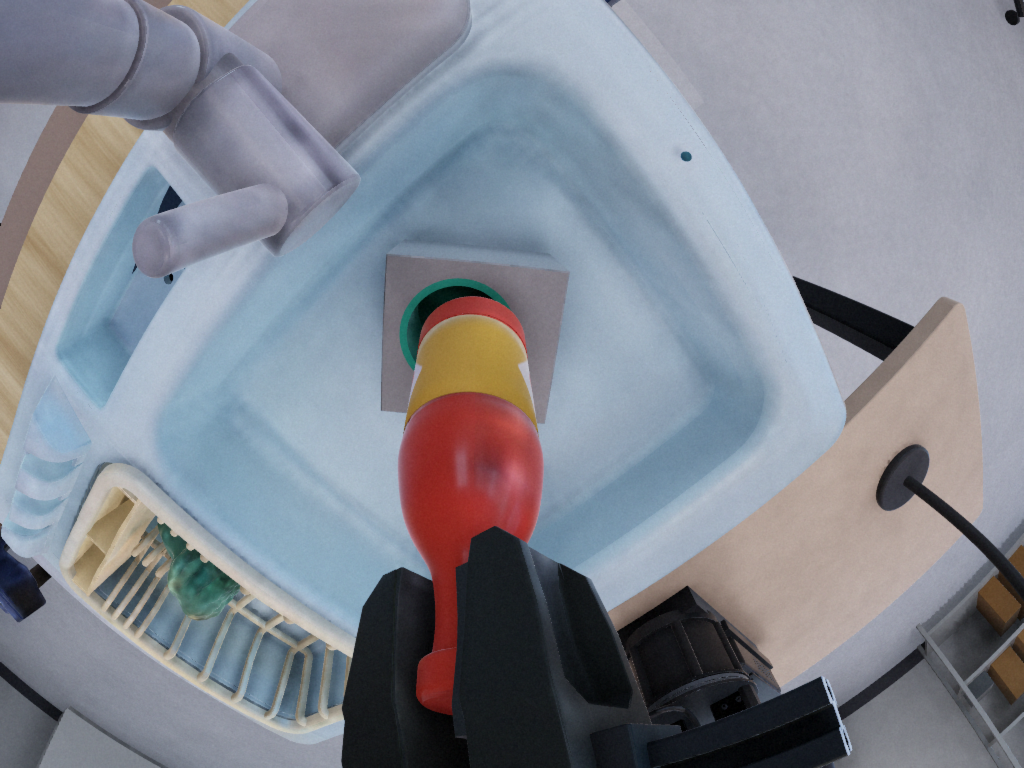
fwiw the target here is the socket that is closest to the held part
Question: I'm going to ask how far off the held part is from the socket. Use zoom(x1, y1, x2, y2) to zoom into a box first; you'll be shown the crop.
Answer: zoom(280, 260, 650, 630)
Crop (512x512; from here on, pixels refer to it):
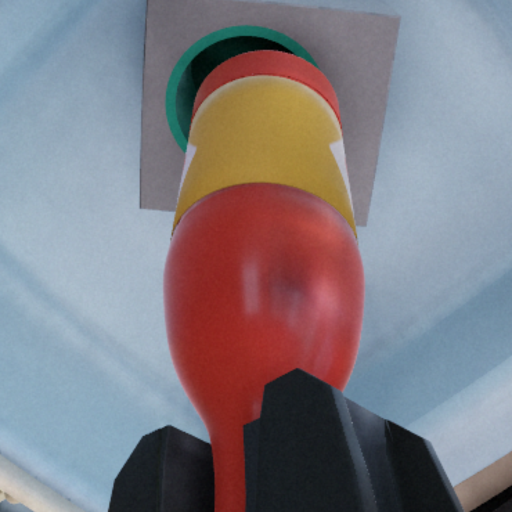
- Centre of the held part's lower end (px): (266, 112)
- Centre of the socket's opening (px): (246, 105)
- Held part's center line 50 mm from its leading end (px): (264, 266)
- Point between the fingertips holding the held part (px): (285, 452)
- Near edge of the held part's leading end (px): (269, 47)
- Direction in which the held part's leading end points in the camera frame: [-0.06, -0.60, 0.80]
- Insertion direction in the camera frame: [-0.08, -0.40, 0.91]
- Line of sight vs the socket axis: 17.8°
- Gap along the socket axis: 5.5 mm
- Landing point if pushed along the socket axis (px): (266, 104)
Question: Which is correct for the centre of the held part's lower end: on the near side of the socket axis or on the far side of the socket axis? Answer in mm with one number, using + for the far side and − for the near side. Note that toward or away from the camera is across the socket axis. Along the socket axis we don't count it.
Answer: -0.4
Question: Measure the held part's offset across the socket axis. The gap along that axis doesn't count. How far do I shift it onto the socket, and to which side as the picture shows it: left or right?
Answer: 4.7 mm to the left
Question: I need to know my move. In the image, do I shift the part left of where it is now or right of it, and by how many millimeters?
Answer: Left of it, 4.7 mm
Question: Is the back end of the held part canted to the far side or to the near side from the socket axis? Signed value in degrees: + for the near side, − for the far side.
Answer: -13.2
